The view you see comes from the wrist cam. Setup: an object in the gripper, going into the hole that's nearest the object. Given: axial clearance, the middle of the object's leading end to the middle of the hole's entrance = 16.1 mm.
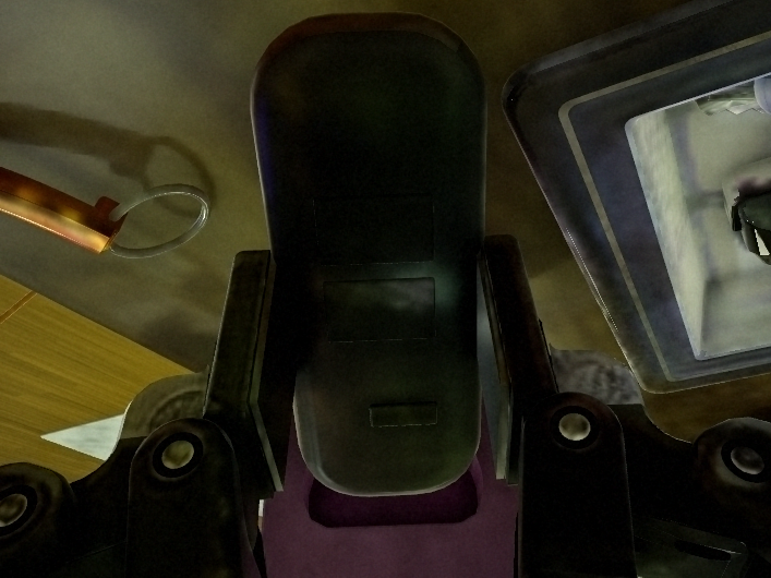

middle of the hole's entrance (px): (393,483)
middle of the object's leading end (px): (393,482)
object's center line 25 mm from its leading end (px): (387,388)
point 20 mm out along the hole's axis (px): (393,455)
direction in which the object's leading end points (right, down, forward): [0.03, 0.88, 0.48]
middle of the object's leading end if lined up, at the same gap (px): (393,461)
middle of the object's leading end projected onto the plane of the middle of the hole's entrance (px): (393,503)
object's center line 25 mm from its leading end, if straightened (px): (392,441)

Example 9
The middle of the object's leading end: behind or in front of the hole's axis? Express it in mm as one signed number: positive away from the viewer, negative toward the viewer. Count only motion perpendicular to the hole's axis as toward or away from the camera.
-4

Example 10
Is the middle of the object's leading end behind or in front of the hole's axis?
in front

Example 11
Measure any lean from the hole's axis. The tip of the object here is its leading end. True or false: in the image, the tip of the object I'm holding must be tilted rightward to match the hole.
False

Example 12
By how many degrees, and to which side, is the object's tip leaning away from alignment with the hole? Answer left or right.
2.5 degrees, right

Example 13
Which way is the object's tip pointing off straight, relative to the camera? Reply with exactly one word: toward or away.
toward
